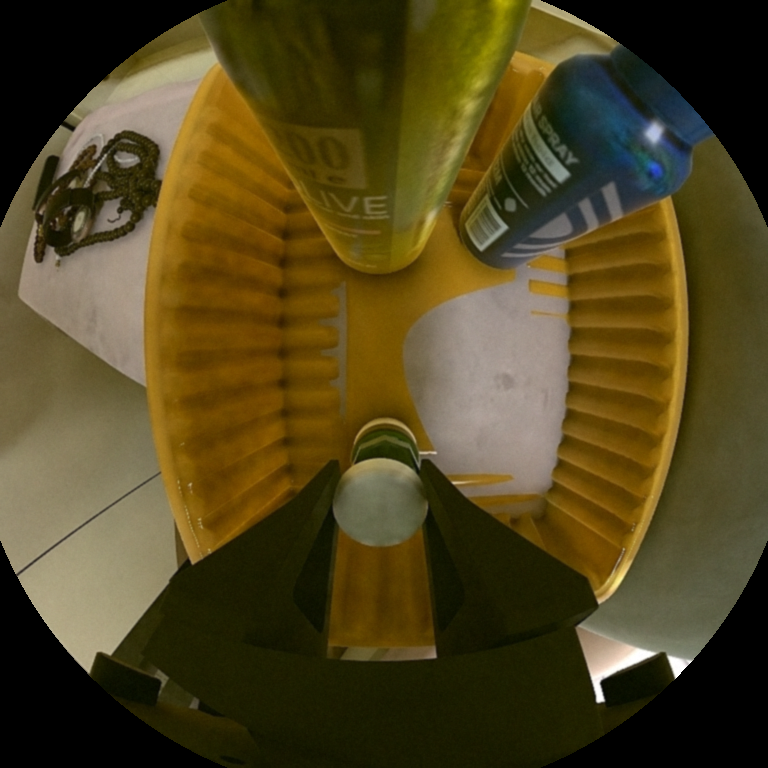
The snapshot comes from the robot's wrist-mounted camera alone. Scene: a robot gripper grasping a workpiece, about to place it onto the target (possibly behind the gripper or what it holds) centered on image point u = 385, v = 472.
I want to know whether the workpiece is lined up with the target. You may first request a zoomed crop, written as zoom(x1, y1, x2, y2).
zoom(300, 400, 450, 550)
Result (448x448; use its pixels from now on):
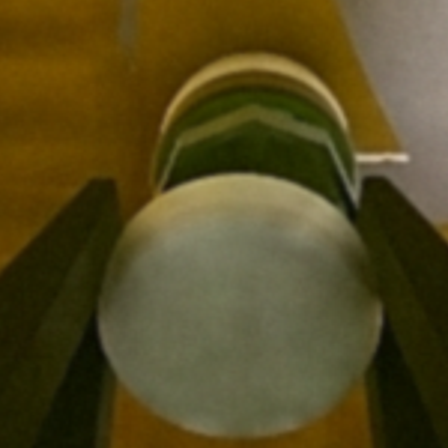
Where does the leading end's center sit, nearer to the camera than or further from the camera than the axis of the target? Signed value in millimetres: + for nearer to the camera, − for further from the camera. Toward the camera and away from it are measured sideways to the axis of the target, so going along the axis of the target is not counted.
-5
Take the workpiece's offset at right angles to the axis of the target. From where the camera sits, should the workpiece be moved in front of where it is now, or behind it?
in front
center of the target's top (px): (255, 216)
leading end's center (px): (240, 294)
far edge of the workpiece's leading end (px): (240, 399)
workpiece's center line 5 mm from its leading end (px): (239, 316)
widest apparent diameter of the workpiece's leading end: 266 px
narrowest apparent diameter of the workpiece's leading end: 225 px
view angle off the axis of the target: 25°
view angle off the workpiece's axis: 30°
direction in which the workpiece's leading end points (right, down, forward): [0.00, -0.13, 0.99]
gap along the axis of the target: 11 mm
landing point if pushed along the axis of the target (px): (241, 252)
